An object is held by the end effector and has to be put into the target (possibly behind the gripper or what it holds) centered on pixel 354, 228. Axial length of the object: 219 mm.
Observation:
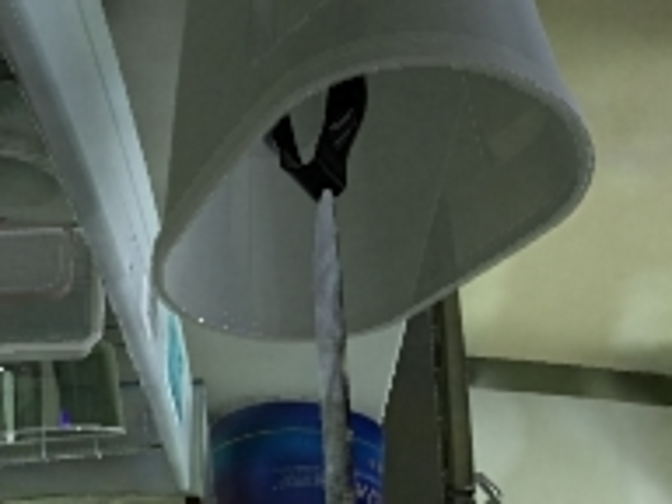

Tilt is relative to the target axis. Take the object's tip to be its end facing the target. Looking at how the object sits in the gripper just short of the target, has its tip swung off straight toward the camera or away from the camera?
Its tip has swung 13° away from the camera.
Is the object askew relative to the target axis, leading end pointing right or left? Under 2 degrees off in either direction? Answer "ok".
ok
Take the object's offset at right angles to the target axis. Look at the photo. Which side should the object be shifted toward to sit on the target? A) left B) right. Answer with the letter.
B
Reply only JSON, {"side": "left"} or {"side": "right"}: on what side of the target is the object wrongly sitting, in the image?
{"side": "left"}
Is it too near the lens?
Yes
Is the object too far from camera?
No
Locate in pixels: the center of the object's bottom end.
[324, 194]
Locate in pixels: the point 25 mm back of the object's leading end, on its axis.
[328, 247]
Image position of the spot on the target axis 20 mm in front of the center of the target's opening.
[357, 278]
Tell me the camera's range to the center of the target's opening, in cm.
29.5 cm
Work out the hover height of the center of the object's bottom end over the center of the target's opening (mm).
1
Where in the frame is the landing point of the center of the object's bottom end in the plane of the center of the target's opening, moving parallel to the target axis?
[324, 191]
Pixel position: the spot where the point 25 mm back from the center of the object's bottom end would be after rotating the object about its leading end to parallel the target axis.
[327, 259]
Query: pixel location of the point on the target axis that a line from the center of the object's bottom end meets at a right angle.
[354, 230]
